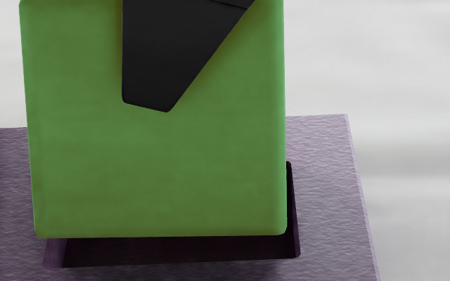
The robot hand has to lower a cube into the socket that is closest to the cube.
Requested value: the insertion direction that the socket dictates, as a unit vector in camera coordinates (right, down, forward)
[0.04, 0.93, 0.36]
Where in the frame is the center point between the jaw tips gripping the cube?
[156, 74]
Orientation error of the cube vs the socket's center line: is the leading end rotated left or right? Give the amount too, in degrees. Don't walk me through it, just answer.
left, 1°
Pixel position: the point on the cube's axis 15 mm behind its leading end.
[165, 136]
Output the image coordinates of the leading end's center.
[167, 192]
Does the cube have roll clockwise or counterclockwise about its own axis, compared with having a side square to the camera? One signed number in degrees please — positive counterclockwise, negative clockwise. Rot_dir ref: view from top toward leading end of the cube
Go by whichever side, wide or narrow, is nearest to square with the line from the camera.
-4
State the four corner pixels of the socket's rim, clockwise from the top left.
[62, 169], [290, 160], [301, 258], [40, 268]
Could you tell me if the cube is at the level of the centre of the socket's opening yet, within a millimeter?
no
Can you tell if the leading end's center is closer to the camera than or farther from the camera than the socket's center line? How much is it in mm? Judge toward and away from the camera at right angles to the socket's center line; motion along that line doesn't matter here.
farther, 3.8 mm
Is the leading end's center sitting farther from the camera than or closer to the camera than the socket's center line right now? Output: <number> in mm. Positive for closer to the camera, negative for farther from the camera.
-3.8
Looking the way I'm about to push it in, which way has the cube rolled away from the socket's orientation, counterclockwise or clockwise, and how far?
Clockwise, 2°.
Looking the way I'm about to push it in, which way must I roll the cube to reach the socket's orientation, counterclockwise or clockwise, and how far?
Counterclockwise, 2°.
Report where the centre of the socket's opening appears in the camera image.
[173, 211]
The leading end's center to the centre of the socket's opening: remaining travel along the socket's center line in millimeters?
3.7 mm
